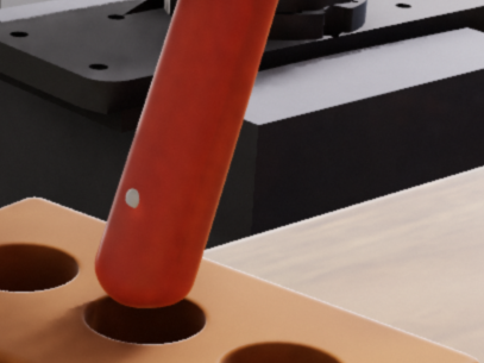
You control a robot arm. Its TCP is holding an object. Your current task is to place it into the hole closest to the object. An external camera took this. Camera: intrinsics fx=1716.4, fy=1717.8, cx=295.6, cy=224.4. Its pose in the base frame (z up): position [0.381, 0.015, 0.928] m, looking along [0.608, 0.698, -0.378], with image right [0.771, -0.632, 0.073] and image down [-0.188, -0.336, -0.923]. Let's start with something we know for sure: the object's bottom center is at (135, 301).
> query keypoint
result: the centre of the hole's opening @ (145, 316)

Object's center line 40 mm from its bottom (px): (191, 71)
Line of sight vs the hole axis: 64 degrees
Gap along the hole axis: 1.9 mm
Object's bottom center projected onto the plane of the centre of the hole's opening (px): (134, 311)
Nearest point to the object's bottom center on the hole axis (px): (145, 306)
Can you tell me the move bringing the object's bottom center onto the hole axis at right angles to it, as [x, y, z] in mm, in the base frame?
[0.4, -2.4, 0.0]
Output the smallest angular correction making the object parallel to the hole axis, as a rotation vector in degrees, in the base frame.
[-3, -11, 0]
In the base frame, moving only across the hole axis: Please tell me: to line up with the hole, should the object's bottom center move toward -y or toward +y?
-y
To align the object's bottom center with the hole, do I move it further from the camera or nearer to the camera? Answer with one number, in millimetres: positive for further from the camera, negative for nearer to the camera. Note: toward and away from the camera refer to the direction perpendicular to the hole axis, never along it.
-1.7
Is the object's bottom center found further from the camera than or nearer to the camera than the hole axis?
Further
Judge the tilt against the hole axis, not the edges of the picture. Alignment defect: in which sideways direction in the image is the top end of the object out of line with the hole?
Right
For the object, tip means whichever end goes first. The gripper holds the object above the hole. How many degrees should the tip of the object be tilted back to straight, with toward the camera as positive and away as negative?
-4°
